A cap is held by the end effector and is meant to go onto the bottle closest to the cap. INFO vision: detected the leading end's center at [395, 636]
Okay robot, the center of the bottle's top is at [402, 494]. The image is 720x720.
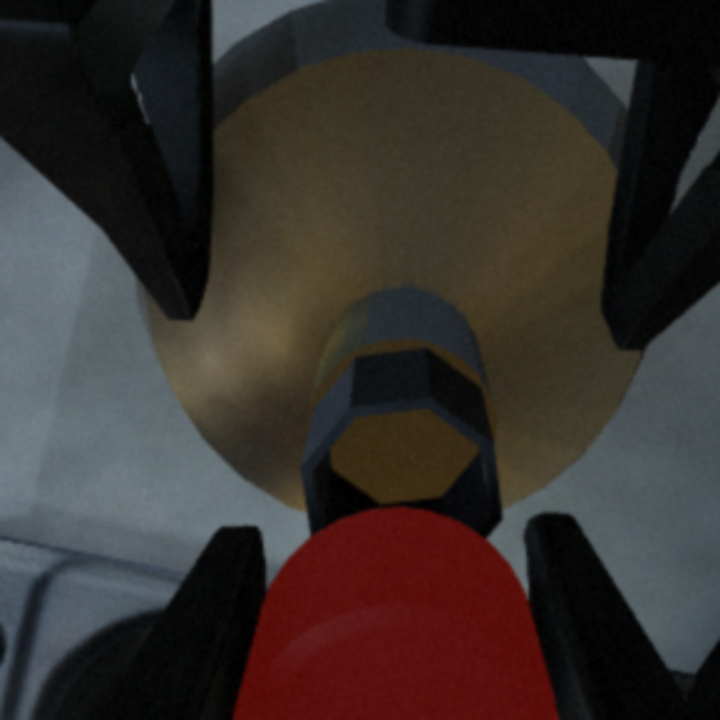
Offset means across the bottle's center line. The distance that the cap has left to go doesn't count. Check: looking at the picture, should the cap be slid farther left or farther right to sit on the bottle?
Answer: Farther right
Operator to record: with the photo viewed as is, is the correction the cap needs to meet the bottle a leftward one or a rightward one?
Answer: Rightward
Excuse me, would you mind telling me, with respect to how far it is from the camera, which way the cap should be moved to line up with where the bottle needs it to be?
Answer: Nearer the camera
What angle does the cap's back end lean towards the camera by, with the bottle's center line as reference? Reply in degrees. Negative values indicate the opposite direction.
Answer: 6
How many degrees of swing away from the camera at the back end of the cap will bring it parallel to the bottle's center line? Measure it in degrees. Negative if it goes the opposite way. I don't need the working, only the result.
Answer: 6
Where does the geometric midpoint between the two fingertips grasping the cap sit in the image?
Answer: [395, 552]
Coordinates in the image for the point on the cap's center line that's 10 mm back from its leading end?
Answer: [396, 697]
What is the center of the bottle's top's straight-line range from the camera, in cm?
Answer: 11.5 cm
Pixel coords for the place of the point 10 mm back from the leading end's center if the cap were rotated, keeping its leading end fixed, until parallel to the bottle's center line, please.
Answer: [395, 706]
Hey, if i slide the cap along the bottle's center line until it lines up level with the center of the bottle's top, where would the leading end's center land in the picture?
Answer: [396, 574]
